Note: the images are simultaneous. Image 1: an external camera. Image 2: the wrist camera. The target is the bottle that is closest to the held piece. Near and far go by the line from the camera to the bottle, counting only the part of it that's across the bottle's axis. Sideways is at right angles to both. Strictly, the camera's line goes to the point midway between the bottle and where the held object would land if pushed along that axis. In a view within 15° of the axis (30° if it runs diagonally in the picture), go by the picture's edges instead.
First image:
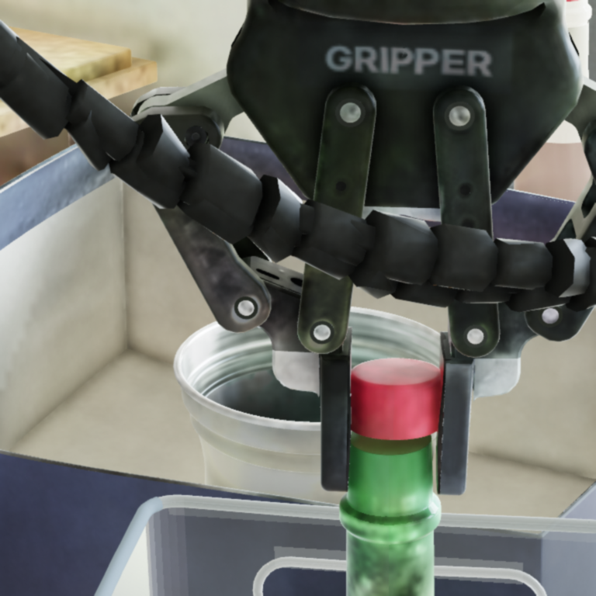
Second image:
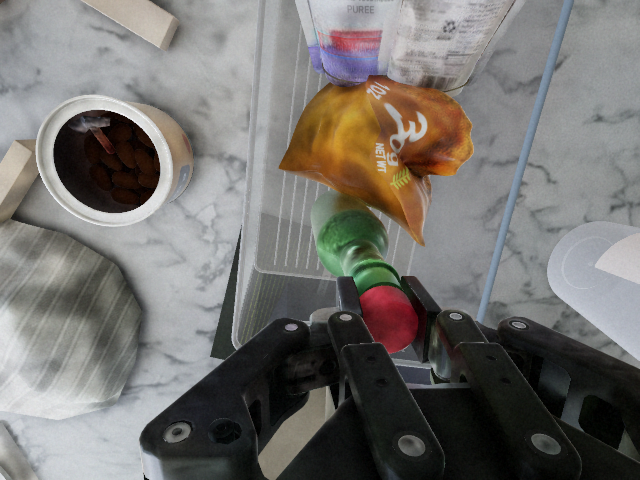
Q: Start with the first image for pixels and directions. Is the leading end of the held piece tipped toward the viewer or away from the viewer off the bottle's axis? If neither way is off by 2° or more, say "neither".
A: toward
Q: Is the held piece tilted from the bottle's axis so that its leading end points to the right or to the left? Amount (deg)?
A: 0°
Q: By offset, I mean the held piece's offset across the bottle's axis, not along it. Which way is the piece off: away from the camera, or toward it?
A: away
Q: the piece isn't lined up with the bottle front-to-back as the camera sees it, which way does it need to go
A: forward, toward the camera
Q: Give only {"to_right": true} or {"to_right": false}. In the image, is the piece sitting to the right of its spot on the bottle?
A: {"to_right": true}
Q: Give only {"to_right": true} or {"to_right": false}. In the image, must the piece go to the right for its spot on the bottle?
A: {"to_right": false}
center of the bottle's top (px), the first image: (389,437)
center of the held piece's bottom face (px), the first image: (394,424)
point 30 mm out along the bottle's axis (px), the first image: (389,326)
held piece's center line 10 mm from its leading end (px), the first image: (394,386)
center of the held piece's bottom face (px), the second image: (381,310)
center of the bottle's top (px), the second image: (383,304)
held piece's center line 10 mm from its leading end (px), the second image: (387,324)
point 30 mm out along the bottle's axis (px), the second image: (402,343)
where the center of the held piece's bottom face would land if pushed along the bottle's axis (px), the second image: (380,307)
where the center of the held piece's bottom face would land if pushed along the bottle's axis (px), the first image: (394,435)
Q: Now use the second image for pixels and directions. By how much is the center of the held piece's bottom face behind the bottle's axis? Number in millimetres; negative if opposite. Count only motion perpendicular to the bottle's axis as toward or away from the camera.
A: 0.5
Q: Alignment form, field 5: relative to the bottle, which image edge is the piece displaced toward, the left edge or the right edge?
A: Left edge
